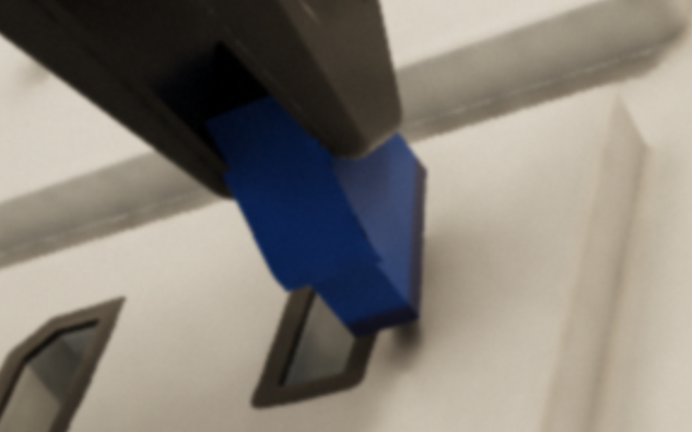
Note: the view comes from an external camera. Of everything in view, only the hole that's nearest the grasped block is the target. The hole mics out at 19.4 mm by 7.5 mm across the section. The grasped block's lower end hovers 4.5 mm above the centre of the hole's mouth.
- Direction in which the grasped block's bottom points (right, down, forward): [0.59, 0.55, 0.59]
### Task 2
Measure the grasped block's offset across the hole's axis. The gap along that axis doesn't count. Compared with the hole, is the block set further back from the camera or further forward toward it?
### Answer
Further forward
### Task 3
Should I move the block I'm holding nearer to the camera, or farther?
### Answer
I should move it farther.
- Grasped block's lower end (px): (391, 252)
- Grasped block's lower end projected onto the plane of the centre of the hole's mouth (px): (413, 286)
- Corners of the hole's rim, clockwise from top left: (323, 251), (388, 233), (344, 372), (275, 387)
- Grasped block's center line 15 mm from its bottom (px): (312, 150)
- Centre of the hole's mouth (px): (333, 309)
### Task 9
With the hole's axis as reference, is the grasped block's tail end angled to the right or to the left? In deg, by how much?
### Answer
4° left
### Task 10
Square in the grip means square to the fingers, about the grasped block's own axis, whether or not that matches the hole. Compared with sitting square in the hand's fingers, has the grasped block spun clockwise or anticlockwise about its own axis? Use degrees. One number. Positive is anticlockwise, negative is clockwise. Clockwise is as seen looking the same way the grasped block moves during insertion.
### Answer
0
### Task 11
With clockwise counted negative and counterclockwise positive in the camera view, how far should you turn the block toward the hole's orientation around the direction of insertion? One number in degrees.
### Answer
-6°
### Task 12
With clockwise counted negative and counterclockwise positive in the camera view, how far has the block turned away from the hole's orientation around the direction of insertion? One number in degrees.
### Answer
+6°
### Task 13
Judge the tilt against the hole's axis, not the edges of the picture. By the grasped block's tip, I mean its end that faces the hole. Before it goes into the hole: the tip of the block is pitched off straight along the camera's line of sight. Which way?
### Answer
Away from the lens
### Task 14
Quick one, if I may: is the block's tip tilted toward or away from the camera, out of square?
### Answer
Away
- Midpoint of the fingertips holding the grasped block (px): (318, 164)
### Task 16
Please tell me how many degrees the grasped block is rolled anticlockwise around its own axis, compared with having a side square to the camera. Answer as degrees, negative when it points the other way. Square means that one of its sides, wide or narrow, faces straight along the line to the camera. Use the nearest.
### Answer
-29
